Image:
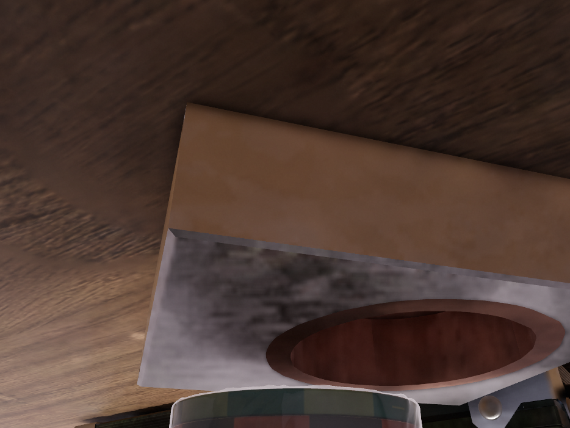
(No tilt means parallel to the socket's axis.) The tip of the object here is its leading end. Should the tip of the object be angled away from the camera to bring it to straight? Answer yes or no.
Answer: yes

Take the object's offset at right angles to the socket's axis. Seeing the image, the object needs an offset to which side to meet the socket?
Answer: The right

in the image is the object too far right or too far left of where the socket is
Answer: too far left

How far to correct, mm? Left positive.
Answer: -20.6 mm

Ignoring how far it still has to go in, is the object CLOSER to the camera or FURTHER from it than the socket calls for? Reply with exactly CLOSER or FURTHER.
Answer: CLOSER

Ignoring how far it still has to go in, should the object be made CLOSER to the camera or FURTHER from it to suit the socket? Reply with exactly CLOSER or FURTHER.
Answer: FURTHER

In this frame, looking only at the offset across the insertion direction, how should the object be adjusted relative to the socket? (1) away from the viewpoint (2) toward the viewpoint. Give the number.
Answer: 1
